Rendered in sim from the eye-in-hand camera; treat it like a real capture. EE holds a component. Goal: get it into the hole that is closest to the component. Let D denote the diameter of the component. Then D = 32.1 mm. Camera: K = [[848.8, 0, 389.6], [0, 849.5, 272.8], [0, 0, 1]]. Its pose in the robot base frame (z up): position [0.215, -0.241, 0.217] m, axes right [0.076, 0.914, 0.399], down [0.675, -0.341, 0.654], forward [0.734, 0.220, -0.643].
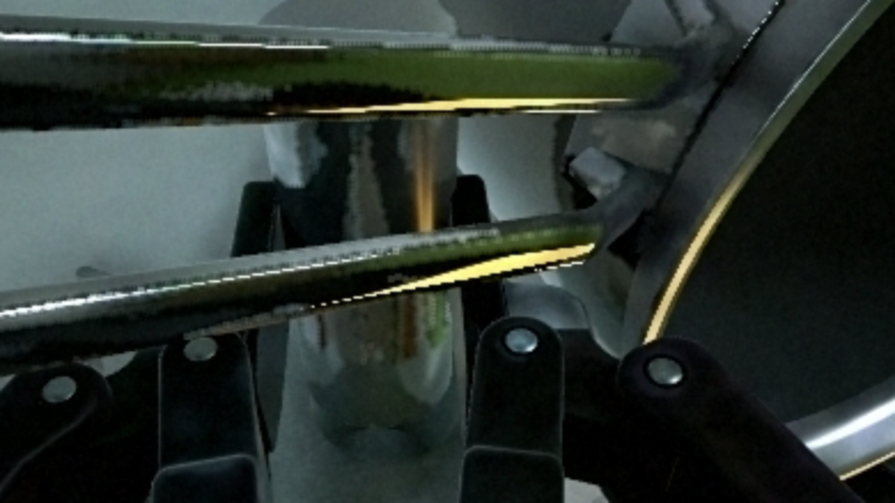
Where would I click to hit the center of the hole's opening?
x=385, y=397

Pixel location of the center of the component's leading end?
x=378, y=369

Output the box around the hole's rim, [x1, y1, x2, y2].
[309, 340, 460, 462]

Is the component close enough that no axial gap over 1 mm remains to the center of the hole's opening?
no

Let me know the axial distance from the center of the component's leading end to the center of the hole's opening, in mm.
5.1

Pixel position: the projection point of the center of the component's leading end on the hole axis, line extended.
x=386, y=383

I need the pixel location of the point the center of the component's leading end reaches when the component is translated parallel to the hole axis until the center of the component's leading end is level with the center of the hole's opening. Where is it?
x=377, y=383

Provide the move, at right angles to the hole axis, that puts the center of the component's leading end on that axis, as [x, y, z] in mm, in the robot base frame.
[0.0, 0.1, 4.3]

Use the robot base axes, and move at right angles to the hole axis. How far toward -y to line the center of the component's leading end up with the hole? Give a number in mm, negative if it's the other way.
-0.1

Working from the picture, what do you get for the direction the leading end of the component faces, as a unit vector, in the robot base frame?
[1.00, -0.06, 0.03]

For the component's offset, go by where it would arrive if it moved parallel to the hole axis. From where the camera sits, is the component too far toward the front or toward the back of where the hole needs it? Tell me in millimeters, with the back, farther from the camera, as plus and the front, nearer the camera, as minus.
+3.8 mm

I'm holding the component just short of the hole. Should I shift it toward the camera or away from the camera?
I should shift it toward the camera.

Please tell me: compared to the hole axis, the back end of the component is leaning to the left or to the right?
left

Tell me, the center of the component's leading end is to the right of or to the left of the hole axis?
left

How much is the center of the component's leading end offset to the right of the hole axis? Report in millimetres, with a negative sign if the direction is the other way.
-1.9

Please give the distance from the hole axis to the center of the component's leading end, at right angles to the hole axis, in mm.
4.3
